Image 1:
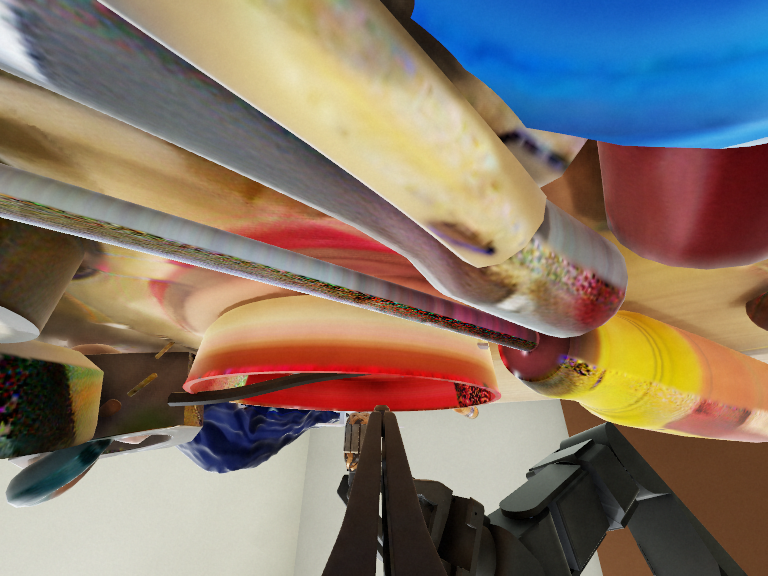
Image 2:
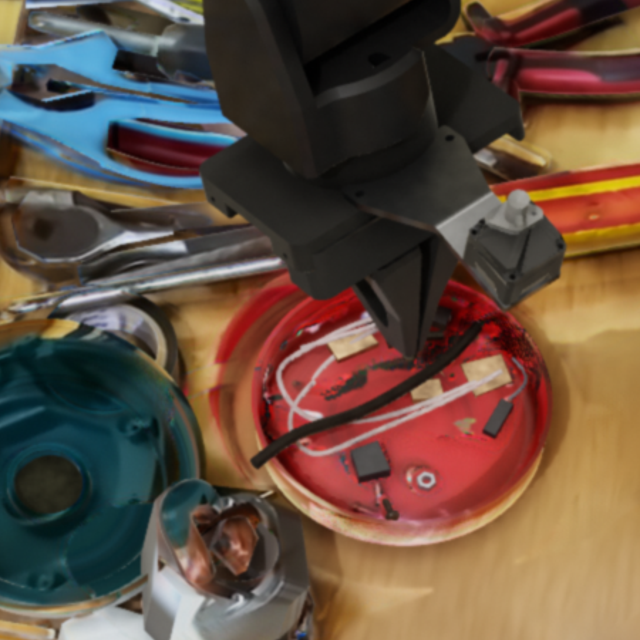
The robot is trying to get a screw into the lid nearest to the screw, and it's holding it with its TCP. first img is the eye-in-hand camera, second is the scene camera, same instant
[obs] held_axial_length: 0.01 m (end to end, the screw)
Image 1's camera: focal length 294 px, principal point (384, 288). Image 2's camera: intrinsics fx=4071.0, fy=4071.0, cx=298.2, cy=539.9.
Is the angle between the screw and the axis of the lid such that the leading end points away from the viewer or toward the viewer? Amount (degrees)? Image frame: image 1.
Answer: Away, 4°
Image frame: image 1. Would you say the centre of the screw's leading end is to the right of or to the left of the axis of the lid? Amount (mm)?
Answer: Right, 12 mm
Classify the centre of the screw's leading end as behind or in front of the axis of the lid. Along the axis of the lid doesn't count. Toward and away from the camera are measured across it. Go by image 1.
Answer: In front
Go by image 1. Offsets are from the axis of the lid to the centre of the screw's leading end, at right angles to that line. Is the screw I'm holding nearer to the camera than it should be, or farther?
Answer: It's nearer than it should be.
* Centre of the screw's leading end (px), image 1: (381, 405)
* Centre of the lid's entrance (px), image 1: (349, 399)
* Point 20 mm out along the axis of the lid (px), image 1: (346, 458)
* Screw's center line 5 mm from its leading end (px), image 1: (381, 420)
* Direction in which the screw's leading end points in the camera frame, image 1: [0.02, -0.86, 0.52]
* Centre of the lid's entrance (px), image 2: (401, 397)
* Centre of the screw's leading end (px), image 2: (409, 357)
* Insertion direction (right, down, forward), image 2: [-0.01, 0.51, 0.86]
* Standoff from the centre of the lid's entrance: 3 mm
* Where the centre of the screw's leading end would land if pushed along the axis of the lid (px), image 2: (409, 361)
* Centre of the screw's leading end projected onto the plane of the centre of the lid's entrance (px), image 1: (381, 396)
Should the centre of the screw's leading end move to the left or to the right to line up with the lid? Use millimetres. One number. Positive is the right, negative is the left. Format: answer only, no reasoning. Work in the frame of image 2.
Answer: -2
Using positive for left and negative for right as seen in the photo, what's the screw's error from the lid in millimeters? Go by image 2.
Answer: -2 mm
